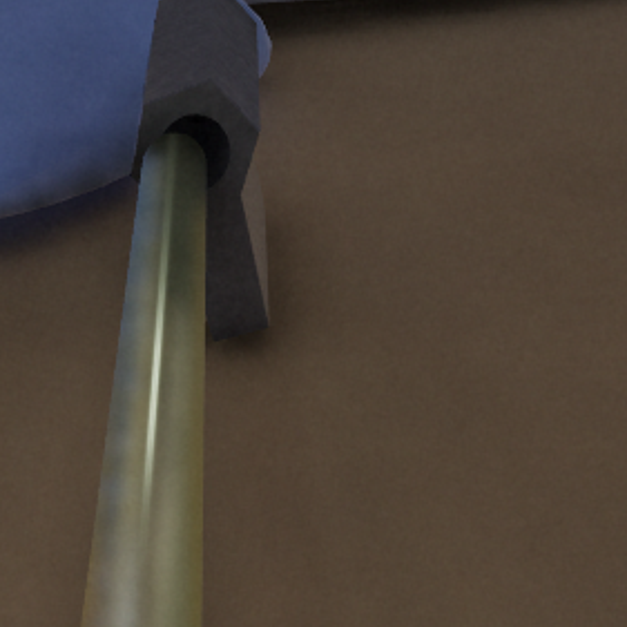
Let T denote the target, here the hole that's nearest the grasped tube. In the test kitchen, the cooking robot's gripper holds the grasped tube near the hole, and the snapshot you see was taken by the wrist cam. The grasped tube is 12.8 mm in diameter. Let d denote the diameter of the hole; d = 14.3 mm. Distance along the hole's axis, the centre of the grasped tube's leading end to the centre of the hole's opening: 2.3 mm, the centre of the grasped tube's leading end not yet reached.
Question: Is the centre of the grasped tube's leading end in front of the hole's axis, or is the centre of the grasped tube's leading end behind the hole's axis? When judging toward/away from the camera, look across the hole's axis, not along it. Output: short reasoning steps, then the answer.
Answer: Leading end at [174, 169], hole at [193, 155]
Gap along the axis ≈ 2.3 mm
Pushed straight in, it lands at [174, 163]
Its miss has a component of 9.4 px away from the viewer
Scale that way ≈ 5.41 px/mm
Offset = 9.4 / 5.41 = 1.7 mm
Final answer: Behind
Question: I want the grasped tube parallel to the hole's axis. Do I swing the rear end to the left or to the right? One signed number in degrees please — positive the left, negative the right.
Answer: +1
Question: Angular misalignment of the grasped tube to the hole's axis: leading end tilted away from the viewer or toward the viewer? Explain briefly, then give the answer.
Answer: If it were straight, the grasped tube would be seen about 25° from end-on
It's seen about 20° from end-on
Its rear end leans 25 - 20 = 5° toward the viewer, so its leading end points away from the viewer
Final answer: Away
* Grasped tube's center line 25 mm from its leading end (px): [170, 225]
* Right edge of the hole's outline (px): [230, 156]
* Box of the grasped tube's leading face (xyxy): [141, 132, 206, 203]
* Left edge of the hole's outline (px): [157, 153]
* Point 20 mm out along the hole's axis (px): [190, 207]
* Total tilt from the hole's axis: 4 degrees
